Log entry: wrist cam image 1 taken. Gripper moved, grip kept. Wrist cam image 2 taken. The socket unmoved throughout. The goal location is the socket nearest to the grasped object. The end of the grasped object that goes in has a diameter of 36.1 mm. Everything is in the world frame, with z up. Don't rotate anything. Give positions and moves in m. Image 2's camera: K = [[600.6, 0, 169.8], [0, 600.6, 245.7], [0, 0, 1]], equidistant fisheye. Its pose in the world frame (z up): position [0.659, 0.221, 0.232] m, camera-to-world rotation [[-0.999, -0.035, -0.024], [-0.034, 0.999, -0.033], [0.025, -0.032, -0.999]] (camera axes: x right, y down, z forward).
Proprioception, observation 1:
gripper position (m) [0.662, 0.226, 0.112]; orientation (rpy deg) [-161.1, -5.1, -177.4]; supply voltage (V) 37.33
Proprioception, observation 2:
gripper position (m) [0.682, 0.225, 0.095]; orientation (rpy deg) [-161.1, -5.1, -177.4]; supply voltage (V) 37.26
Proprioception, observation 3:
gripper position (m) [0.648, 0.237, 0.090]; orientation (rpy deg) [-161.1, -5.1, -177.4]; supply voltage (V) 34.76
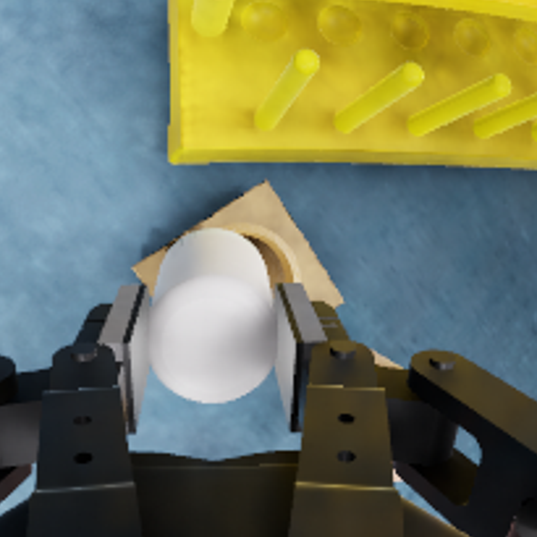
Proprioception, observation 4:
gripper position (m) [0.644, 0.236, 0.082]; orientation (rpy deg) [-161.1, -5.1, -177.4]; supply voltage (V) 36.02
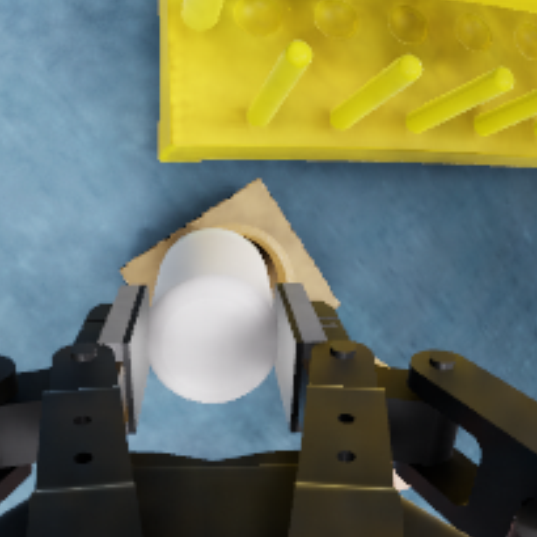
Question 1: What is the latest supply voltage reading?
36.02 V
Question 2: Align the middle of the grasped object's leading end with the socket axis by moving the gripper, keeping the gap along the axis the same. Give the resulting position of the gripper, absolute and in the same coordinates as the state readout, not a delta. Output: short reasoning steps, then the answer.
Now at [0.644, 0.236, 0.082]
Move by [-0.008, 0.001, 0.000]
x: 0.644 - 0.008 = 0.636
y: 0.236 + 0.001 = 0.237
z: 0.082 + 0.000 = 0.082
Answer: [0.636, 0.237, 0.082]
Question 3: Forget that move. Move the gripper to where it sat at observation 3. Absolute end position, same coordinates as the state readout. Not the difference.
[0.648, 0.237, 0.090]
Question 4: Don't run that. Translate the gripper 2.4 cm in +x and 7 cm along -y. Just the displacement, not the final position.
[0.024, -0.070, 0.000]
